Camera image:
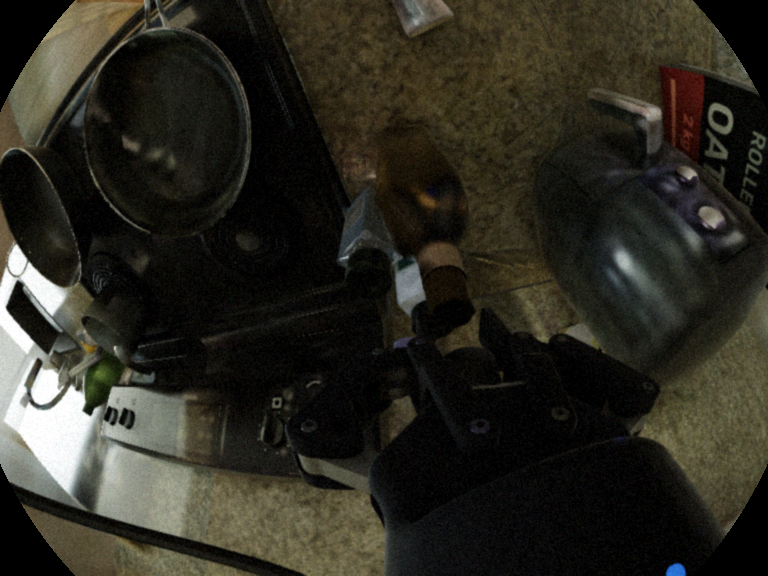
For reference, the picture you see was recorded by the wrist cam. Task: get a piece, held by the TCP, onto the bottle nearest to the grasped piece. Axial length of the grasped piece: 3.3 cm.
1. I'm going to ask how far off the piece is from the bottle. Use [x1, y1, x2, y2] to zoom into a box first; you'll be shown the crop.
[420, 260, 550, 390]
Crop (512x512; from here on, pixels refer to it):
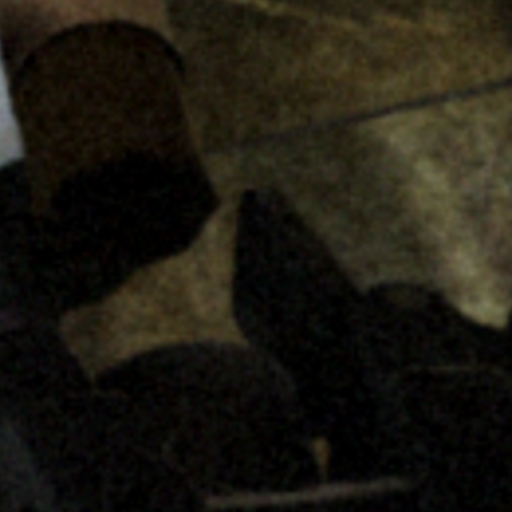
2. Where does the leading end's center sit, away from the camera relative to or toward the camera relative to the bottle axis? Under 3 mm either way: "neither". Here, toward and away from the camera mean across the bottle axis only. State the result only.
Away
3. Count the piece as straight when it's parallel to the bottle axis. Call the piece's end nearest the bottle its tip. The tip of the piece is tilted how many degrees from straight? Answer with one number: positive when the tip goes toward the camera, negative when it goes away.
-6.2°
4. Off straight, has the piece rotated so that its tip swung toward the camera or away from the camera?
Away from the camera
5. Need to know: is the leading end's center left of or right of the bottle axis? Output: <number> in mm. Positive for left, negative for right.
0
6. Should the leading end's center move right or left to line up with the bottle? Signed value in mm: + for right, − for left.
0
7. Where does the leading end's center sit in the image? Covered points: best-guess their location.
[177, 413]
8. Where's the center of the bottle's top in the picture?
[129, 215]
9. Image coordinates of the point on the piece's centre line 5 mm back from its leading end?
[184, 444]
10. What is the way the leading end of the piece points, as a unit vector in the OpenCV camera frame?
[0.02, -0.60, 0.80]
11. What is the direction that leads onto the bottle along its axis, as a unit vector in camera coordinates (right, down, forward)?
[-0.02, -0.68, 0.73]
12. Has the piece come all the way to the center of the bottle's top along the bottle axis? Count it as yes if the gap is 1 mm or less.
No
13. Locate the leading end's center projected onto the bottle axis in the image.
[165, 372]
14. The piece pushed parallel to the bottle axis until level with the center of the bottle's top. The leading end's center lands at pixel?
[142, 260]
